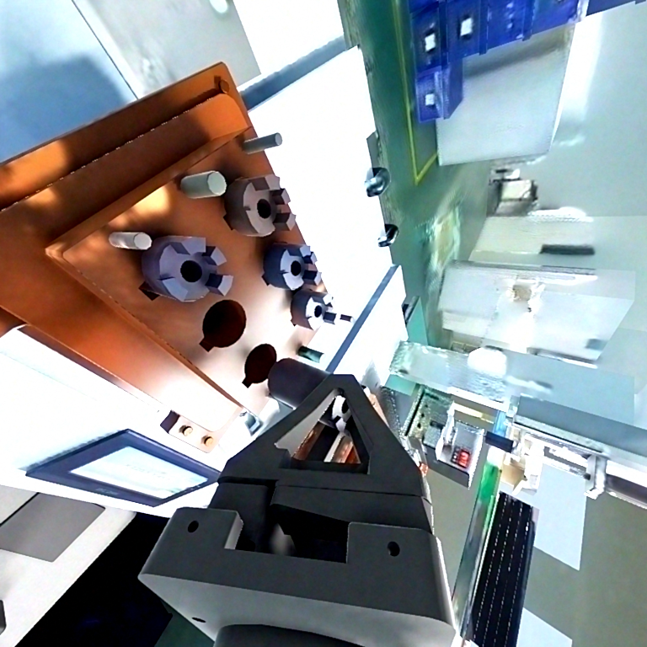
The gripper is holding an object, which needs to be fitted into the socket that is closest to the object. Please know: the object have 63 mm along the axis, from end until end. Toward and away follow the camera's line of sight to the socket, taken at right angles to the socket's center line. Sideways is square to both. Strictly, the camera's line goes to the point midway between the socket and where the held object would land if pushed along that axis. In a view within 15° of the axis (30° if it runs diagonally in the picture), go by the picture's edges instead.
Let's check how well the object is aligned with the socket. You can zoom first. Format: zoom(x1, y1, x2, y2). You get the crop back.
zoom(220, 290, 380, 450)
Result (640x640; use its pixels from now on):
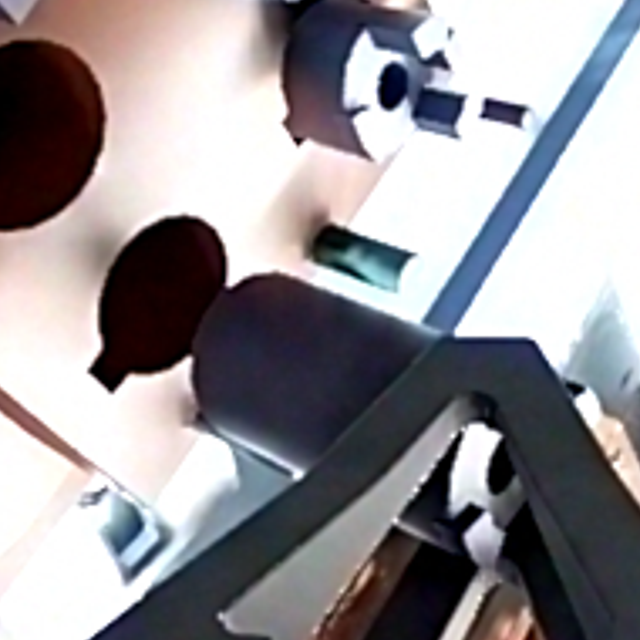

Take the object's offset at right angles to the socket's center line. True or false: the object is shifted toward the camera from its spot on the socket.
False

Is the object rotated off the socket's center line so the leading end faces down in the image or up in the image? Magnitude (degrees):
Down, 0.2 degrees

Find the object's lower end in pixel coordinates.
[249, 347]

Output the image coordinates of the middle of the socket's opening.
[160, 305]

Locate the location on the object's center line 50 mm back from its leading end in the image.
[495, 456]

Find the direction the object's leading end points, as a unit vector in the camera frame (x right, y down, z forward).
[-0.79, -0.20, 0.58]

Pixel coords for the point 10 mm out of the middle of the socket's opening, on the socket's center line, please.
[199, 323]

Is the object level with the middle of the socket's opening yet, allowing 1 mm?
No

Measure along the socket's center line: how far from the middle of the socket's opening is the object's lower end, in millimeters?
16 mm

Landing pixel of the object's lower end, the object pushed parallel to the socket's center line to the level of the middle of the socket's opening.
[186, 319]

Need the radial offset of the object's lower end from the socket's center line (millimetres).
7 mm
